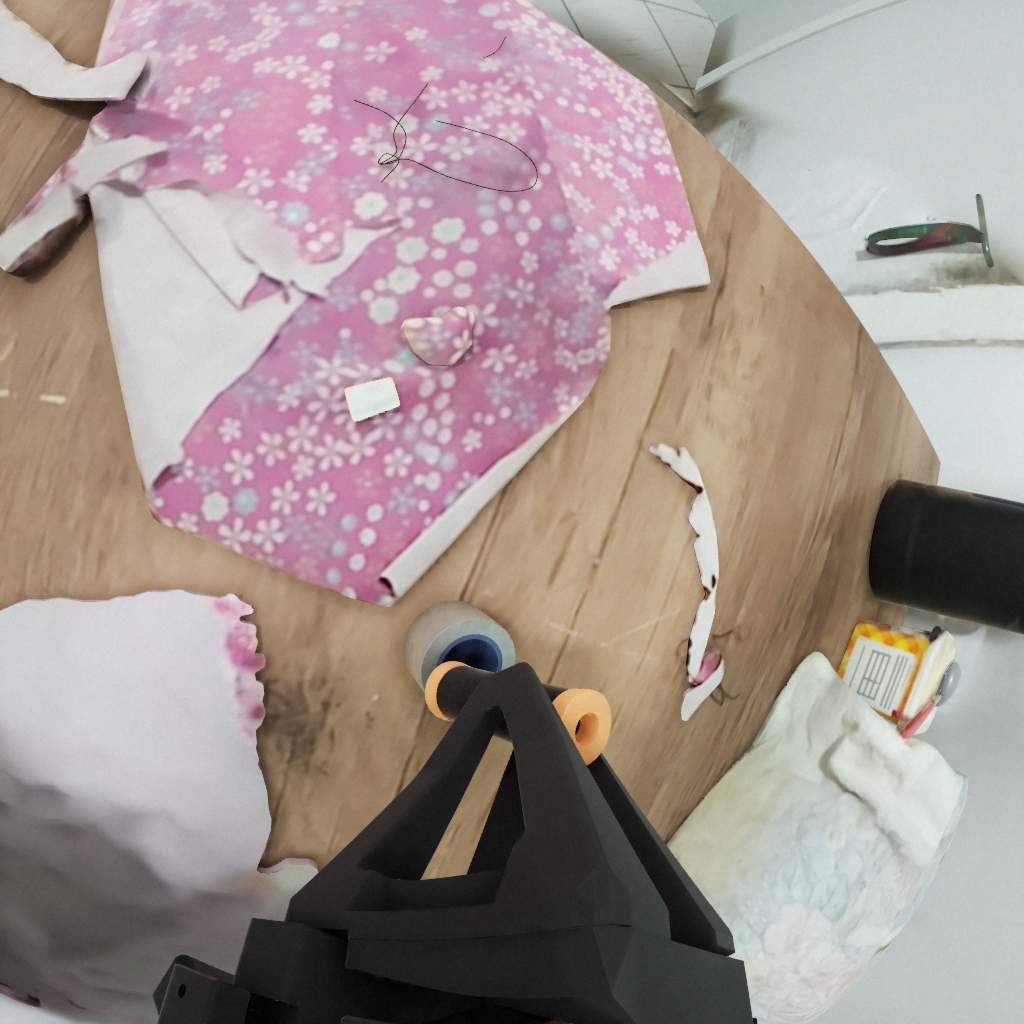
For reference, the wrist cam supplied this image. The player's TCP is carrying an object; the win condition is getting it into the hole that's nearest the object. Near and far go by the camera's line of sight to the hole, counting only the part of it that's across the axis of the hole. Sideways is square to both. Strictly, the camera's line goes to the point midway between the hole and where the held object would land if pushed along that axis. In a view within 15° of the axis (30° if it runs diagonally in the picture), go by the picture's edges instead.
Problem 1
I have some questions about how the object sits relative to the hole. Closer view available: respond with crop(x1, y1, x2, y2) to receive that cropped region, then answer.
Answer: crop(310, 570, 640, 900)
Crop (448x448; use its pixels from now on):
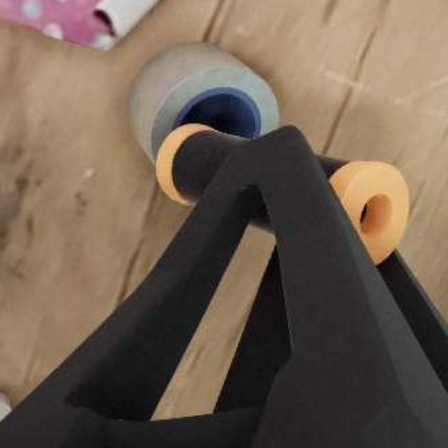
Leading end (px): (190, 163)
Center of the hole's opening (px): (217, 132)
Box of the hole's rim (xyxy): [177, 93, 255, 169]
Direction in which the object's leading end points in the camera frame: [-0.65, 0.10, 0.75]
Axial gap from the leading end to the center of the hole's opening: 6.8 mm
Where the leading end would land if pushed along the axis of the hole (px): (180, 150)
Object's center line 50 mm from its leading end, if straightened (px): (294, 285)

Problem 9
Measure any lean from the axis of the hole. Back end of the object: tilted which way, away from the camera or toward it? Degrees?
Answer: Toward the camera, 3°

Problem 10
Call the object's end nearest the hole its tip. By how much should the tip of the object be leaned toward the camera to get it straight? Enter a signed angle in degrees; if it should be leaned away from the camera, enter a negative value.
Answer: 3°
